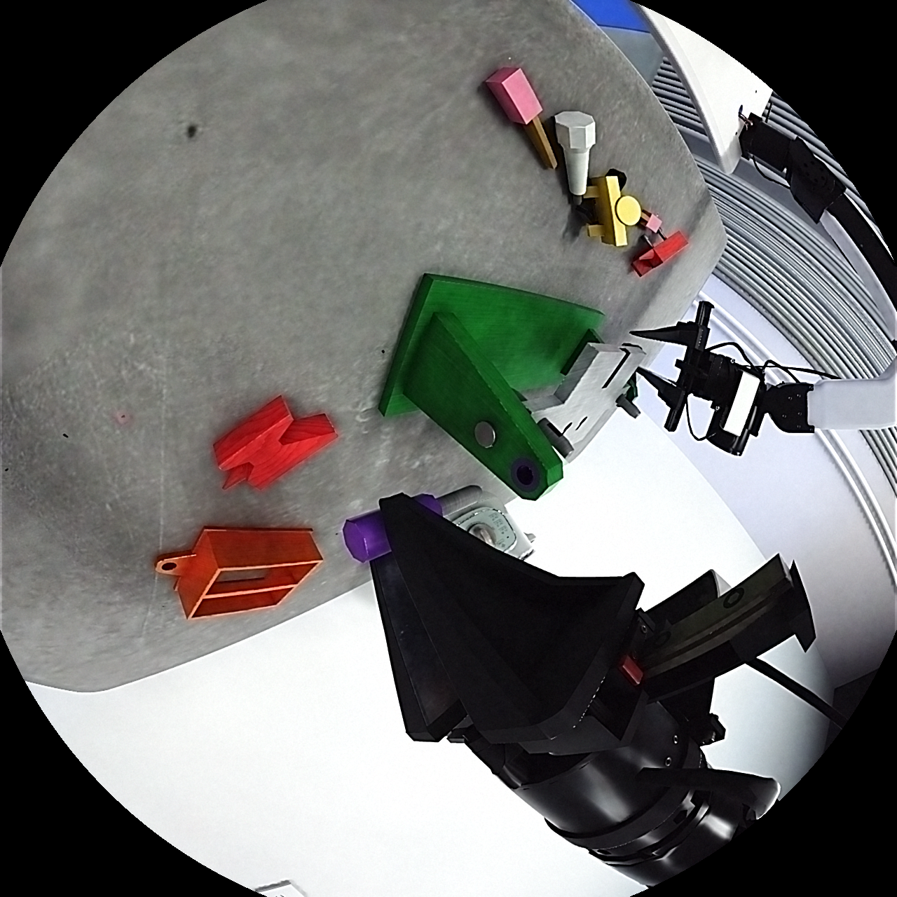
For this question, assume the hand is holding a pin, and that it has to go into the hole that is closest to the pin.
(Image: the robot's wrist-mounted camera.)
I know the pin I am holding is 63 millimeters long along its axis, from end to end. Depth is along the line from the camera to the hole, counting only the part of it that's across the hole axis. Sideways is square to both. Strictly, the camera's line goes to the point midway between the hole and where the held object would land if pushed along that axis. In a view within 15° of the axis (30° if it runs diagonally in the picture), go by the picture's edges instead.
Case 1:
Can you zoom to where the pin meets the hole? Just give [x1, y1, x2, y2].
[390, 410, 570, 590]
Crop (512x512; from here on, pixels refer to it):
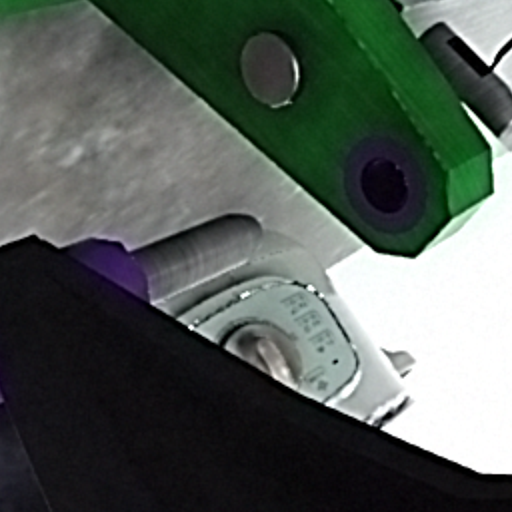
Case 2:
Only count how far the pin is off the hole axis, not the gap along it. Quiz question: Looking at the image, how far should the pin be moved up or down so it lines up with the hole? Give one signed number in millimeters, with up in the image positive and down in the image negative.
-2.7 mm
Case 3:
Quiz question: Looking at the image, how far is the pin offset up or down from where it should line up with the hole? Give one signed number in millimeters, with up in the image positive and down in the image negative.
+2.7 mm
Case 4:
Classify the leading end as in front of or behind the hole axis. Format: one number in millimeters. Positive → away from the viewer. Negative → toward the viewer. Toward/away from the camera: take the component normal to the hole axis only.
1.7
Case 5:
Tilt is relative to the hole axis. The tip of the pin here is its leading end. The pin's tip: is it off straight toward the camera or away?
Away, by 7.1°.
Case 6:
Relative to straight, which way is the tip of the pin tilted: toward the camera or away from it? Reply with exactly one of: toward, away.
away
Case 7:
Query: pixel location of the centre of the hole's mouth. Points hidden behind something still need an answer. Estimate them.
(384, 185)
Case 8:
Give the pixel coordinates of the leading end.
(249, 232)
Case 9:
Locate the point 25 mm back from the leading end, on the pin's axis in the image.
(135, 280)
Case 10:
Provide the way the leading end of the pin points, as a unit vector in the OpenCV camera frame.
[0.68, -0.17, 0.71]
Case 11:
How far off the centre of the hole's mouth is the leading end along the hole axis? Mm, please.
31.4 mm
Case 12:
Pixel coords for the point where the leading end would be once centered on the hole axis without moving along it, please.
(263, 244)
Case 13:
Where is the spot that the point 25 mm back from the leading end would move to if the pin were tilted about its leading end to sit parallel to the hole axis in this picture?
(124, 288)
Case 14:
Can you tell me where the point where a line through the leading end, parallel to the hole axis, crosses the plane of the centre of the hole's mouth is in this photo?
(371, 175)
